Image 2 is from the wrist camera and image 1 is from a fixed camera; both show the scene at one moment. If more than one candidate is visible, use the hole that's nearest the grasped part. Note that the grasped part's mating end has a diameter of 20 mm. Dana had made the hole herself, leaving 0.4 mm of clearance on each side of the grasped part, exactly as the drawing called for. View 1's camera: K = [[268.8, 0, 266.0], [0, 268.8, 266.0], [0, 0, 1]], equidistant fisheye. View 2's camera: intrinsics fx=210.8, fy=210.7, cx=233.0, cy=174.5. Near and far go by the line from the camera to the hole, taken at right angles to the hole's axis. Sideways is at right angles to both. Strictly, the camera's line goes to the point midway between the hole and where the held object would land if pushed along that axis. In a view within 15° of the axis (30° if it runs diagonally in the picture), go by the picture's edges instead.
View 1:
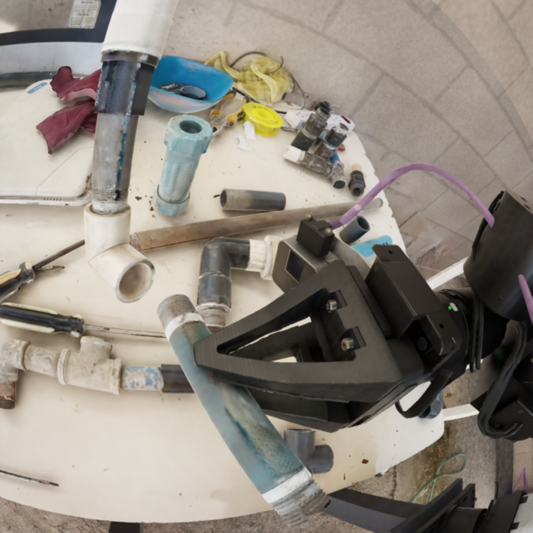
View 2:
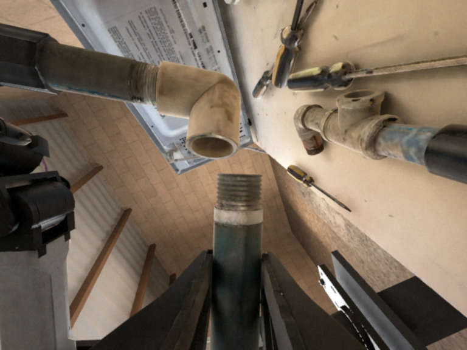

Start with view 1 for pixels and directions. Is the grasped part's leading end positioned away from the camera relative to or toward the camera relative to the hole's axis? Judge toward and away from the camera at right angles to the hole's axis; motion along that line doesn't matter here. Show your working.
View 1: leading end at (173, 307), hole at (135, 281)
View 2: leading end at (239, 174), hole at (212, 148)
Let g be the gap along the axis, d the offset away from view 1's camera, and s the offset downward in view 1
s ≈ -2.9 mm
In view 1 it looks 24.7 mm out along the axis: 0.75 g + 0.66 d + 0.01 s = 24.7
In view 2 it looks 9.9 mm out along the axis: 0.88 g - 0.26 d + 0.39 s = 9.9
Solving: g = 17.7 mm, d = 17.4 mm
Answer: Away
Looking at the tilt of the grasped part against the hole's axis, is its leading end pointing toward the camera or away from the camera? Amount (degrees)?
9° away
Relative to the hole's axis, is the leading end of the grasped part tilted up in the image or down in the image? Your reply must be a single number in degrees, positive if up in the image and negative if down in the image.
19
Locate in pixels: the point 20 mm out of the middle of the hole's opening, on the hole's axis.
(158, 302)
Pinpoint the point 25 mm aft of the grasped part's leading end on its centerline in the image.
(192, 342)
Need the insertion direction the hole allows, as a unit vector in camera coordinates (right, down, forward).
[-0.82, -0.46, 0.35]
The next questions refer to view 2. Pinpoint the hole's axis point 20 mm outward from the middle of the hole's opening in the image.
(208, 185)
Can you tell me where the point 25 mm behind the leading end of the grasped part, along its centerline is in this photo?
(237, 231)
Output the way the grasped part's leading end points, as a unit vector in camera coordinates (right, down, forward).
[0.03, -1.00, 0.01]
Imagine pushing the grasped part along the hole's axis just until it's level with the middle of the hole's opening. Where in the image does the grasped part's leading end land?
(240, 139)
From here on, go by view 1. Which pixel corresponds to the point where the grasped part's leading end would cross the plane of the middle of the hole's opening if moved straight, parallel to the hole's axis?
(154, 290)
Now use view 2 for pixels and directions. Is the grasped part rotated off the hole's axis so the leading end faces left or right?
Left
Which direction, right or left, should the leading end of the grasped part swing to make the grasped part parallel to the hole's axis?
Right
